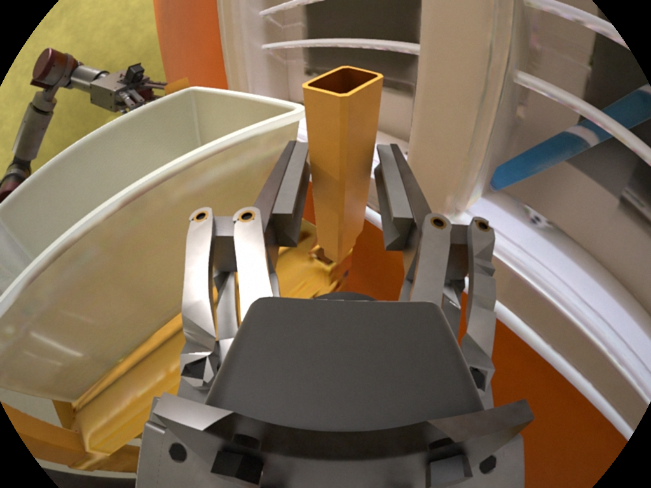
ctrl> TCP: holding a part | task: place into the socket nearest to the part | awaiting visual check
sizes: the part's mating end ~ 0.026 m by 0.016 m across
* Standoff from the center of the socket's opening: 9.2 mm
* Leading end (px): (340, 248)
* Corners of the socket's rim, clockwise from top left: (312, 252), (333, 236), (347, 245), (326, 263)

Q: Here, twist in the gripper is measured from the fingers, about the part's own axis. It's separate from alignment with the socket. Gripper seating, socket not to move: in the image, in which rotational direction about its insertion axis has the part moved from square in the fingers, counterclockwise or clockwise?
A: Clockwise

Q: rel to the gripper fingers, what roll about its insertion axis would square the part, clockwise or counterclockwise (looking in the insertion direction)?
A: counterclockwise

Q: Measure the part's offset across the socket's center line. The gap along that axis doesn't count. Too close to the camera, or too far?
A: Too close.

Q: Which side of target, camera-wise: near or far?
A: Near.

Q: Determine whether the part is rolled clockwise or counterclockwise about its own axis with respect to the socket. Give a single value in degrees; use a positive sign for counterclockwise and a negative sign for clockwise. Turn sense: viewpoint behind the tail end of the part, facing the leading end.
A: 7
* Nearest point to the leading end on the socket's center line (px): (330, 242)
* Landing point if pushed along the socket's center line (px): (339, 256)

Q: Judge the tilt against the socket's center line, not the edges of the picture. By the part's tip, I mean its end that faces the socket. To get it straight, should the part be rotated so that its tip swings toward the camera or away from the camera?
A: Toward the camera
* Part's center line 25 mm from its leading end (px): (340, 232)
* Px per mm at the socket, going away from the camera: 0.8
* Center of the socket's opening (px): (330, 249)

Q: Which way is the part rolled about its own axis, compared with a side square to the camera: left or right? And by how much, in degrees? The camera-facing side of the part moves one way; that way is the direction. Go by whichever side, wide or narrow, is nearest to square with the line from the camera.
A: 33 deg left
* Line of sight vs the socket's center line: 43 deg
